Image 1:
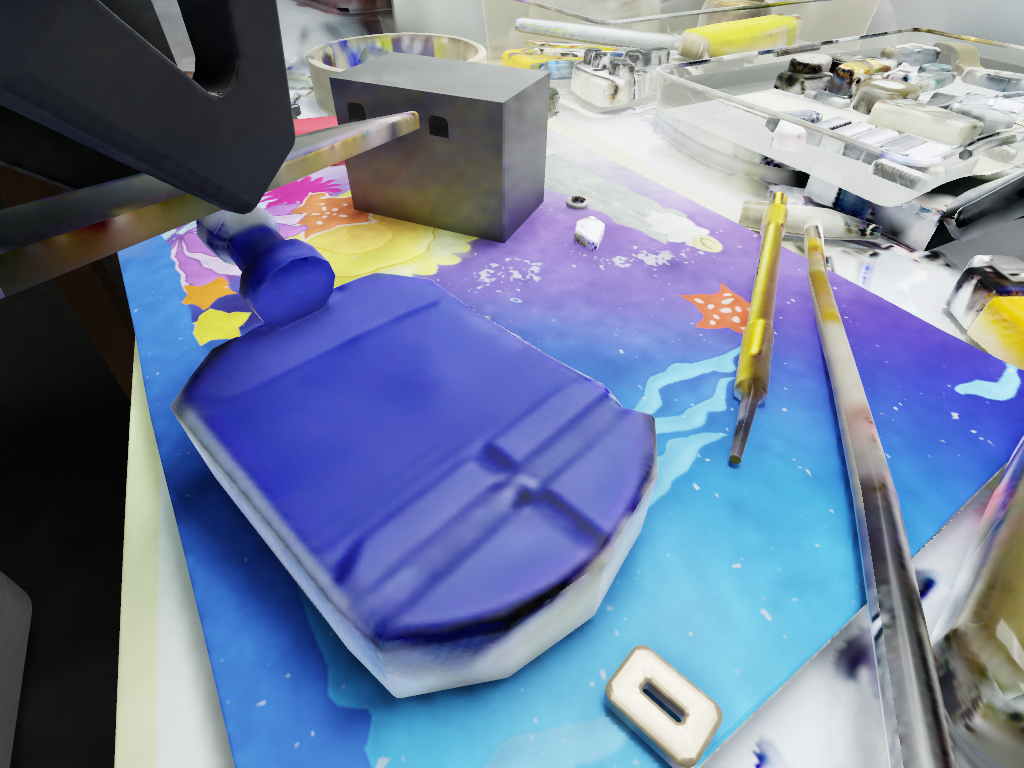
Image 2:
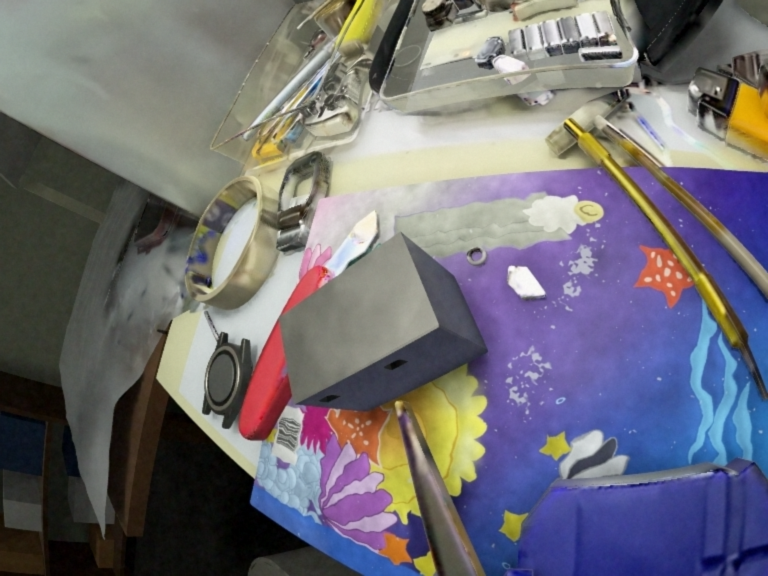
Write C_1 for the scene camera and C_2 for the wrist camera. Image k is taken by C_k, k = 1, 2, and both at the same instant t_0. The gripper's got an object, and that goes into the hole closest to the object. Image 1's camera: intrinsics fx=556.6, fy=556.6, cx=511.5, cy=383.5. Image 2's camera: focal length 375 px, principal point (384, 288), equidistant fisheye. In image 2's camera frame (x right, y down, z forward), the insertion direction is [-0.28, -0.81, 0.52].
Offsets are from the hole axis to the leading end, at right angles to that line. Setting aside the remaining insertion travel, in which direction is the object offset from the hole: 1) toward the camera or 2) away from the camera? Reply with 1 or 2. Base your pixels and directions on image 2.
1
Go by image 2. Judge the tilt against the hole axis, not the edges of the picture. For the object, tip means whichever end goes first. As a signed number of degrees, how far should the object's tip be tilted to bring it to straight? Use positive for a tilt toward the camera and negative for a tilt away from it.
+11°
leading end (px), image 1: (415, 118)
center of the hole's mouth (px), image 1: (438, 126)
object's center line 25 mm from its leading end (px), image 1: (358, 137)
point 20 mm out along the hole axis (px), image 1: (393, 153)
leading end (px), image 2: (400, 401)
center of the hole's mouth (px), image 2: (395, 364)
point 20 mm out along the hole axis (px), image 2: (419, 436)
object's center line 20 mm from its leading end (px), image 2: (427, 477)
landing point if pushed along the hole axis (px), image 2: (387, 360)
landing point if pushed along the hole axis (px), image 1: (439, 105)
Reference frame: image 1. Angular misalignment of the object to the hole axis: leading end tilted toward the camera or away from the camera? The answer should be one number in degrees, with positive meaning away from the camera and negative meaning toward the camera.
10
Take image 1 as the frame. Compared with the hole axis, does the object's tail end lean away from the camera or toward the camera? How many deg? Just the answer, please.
10° toward
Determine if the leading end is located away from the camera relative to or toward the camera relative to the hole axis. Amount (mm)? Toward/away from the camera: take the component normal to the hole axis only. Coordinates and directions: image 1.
3.1 mm toward
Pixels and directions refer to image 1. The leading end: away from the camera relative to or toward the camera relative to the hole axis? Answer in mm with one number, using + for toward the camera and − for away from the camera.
3.1
